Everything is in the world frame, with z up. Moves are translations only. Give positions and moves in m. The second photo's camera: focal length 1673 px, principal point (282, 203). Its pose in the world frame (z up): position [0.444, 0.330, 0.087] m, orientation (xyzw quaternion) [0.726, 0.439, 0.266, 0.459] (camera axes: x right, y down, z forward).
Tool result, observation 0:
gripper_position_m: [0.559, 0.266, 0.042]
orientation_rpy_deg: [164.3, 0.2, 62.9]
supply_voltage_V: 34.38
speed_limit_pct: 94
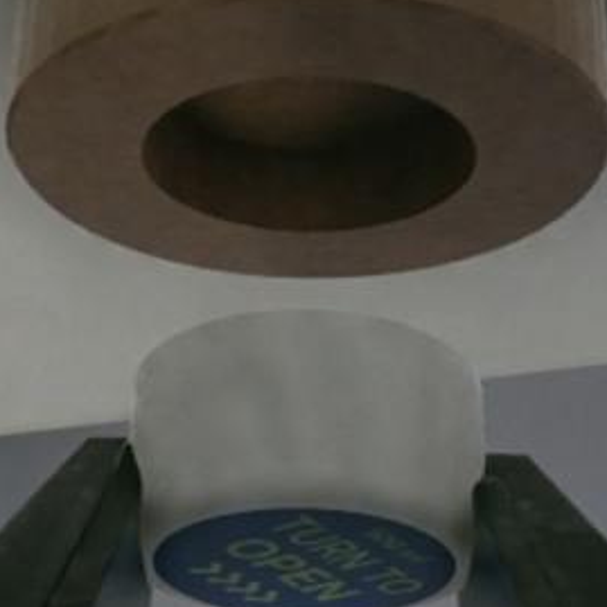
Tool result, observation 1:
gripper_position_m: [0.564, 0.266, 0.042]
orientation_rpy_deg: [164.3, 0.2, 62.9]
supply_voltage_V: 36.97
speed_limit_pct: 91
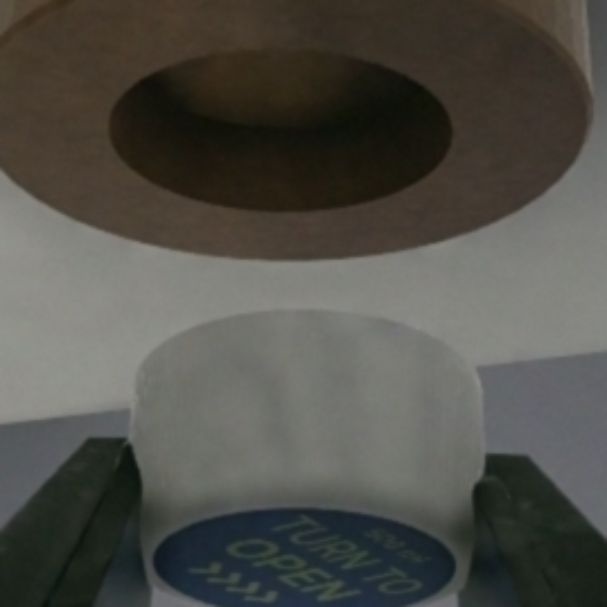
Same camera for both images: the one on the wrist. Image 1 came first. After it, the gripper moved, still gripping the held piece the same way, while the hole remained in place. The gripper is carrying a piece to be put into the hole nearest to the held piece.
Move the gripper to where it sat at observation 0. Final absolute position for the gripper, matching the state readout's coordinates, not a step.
[0.559, 0.266, 0.042]
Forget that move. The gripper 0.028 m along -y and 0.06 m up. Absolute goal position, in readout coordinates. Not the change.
[0.564, 0.238, 0.102]
